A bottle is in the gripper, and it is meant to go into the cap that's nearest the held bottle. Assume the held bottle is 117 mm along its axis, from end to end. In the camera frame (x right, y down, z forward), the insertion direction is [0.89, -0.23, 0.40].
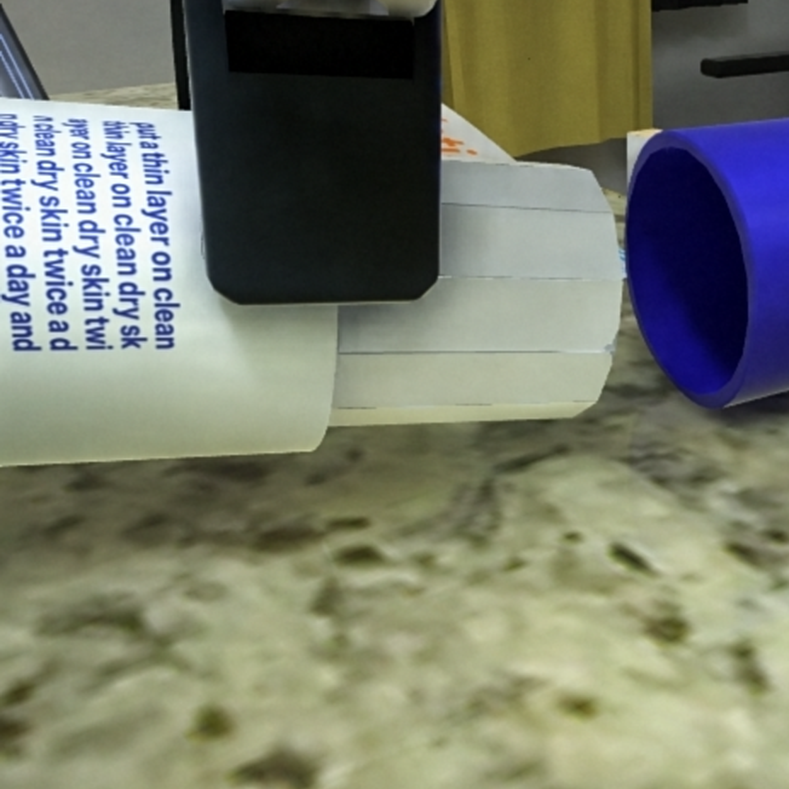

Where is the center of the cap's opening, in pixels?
(683, 273)
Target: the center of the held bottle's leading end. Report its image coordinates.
(569, 292)
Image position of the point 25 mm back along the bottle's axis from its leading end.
(377, 289)
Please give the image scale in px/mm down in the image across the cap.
7.4
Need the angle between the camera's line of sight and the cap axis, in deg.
63
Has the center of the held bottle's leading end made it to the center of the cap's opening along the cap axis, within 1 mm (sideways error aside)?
no
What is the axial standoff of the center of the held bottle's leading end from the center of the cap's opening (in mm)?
17
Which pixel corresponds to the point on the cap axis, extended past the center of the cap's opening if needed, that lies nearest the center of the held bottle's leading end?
(567, 294)
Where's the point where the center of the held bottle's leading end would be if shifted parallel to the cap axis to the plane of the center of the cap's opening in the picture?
(685, 271)
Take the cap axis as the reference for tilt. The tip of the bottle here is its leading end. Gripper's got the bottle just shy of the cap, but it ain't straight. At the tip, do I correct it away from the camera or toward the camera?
Toward
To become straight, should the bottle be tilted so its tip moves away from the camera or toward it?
It should be tilted so its tip moves toward the camera.
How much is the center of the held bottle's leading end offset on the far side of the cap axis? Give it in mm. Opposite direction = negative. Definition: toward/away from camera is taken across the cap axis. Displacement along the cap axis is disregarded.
-1
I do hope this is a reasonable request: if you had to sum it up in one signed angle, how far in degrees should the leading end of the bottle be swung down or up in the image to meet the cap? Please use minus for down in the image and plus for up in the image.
+10°
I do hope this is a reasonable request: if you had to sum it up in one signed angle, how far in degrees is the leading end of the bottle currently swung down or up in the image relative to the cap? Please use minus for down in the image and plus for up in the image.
-10°
